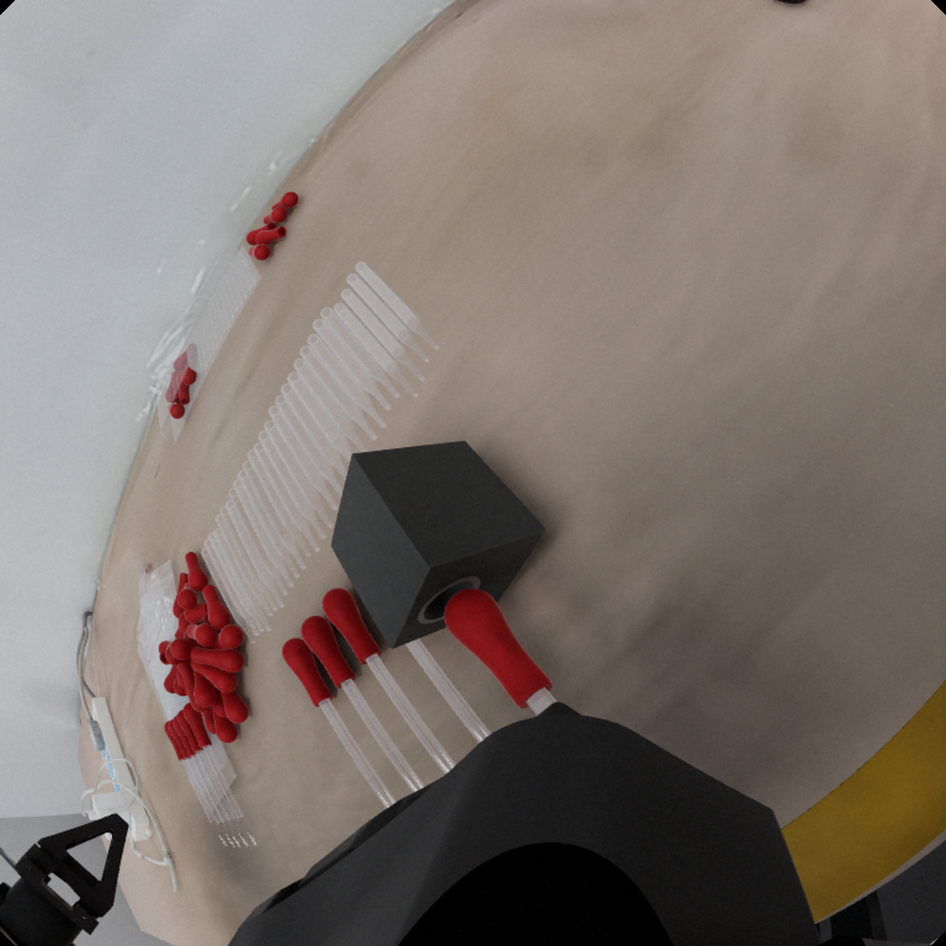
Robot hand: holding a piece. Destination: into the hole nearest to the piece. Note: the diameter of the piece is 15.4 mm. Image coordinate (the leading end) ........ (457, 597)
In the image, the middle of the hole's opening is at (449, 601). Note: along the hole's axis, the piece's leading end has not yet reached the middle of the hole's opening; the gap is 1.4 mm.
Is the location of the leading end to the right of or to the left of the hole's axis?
right

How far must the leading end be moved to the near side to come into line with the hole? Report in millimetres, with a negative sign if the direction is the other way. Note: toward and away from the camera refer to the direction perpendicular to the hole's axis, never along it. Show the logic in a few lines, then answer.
Leading end at (457, 597), hole at (449, 601)
Gap along the axis ≈ 1.4 mm
Pushed straight in, it lands at (454, 593)
Its miss has a component of 3.4 px to the near side
Scale that way ≈ 1.2 px/mm
Offset = 3.4 / 1.2 = 2.8 mm
Answer: -2.8

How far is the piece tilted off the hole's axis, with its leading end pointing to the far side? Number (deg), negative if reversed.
10

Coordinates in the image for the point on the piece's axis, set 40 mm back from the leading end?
(542, 703)

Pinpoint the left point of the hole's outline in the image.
(424, 618)

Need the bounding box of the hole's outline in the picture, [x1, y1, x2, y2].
[423, 580, 475, 619]

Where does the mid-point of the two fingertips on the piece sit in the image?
(566, 726)

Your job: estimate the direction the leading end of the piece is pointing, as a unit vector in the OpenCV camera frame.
[-0.54, -0.52, 0.66]

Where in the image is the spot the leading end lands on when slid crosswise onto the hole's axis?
(452, 604)
